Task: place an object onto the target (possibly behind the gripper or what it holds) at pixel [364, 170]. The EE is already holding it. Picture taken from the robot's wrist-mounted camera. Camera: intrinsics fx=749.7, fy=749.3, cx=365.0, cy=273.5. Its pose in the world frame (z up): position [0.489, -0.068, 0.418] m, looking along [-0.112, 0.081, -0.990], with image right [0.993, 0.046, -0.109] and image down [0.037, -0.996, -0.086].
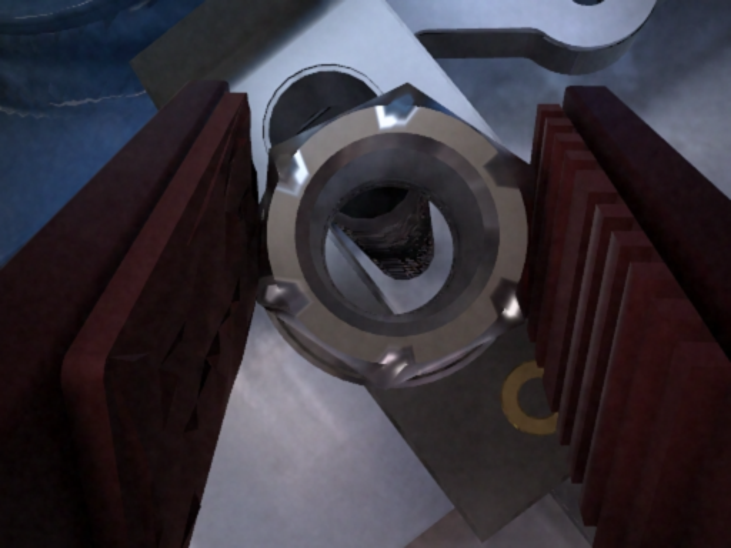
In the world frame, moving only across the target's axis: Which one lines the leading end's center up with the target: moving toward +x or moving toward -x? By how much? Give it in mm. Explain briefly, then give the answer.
Move to the right ≈ -3.5 mm, along [1.00, 0.05, 0.00]
Move toward the bottom of the picture ≈ -10.9 mm, along [0.05, -1.00, 0.00]
x: -3.5 × 1.0 + -10.9 × 0.05 = -4.0 mm
Final answer: -x, 4.0 mm

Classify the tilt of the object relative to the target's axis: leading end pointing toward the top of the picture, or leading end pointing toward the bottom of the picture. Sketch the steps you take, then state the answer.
Leading end at (389, 250)
20 mm back along its center line: (395, 238)
If it were straight, that would be at (372, 225)
The difference has a component of 13.2 px toward the bottom of the picture
At about 10.77 px/mm, that's 13.2 / 10.77 = 1.2 mm
Its rear end leans asin(1.2 / 20) = 3° that way, so its leading end points toward the top of the picture
Final answer: Up

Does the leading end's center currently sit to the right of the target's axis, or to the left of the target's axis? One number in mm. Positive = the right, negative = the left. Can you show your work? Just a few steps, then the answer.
Leading end at (389, 250), target at (364, 170)
Gap along the axis ≈ 4.7 mm
Pushed straight on, it lands at (392, 255)
Its miss has a component of 27.5 px to the right
Scale that way ≈ 7.93 px/mm
Offset = 27.5 / 7.93 = 3.5 mm
Final answer: 3.5

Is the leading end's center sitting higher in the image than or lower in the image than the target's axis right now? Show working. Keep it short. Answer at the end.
Leading end at (389, 250), target at (364, 170)
Gap along the axis ≈ 4.7 mm
Pushed straight on, it lands at (392, 255)
Its miss has a component of 85.4 px toward the bottom of the picture
Scale that way ≈ 7.87 px/mm
Offset = 85.4 / 7.87 = 10.9 mm
Final answer: Lower

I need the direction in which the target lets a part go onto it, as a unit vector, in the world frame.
[0.00, 0.00, -1.00]

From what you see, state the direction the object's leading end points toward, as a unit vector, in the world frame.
[-0.11, 0.06, -0.99]

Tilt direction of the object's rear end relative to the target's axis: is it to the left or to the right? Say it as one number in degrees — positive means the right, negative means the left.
6

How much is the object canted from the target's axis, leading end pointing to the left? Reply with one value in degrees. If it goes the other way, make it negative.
6
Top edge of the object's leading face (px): (388, 116)
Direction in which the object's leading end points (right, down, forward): [0.00, 0.03, 1.00]
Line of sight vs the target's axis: 14°
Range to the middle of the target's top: 9.6 cm
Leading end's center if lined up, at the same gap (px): (360, 161)
